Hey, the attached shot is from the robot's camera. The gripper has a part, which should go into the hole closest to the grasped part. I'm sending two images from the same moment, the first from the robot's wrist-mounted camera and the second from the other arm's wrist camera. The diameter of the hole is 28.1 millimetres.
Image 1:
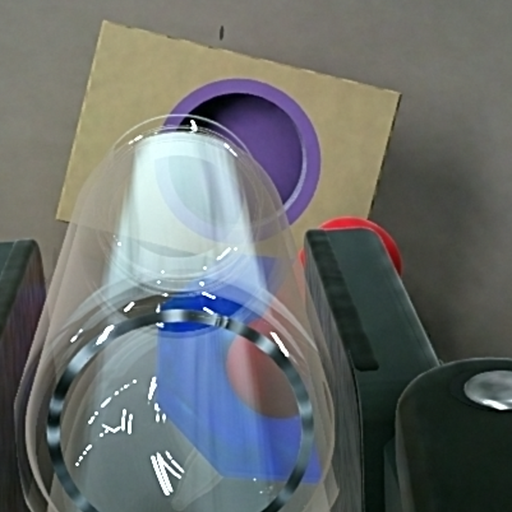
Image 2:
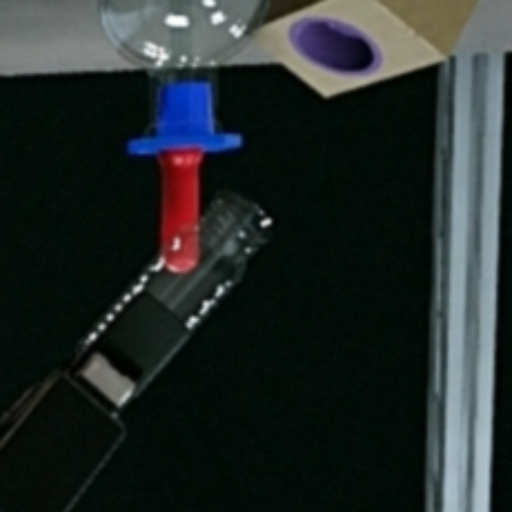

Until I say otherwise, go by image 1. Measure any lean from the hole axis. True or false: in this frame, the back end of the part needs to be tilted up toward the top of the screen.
True
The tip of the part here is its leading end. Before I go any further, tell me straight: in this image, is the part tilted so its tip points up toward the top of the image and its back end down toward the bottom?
Yes
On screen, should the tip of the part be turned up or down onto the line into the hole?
down
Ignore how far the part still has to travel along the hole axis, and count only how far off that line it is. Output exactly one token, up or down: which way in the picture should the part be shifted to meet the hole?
up
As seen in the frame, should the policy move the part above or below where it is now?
Above
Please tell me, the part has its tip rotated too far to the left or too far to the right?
Too far to the left.
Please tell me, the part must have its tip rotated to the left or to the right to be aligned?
To the right.
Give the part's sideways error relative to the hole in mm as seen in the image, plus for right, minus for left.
-8 mm
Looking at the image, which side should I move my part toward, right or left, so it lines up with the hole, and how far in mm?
Right, 8 mm
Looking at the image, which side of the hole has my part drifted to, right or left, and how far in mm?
Left, 8 mm
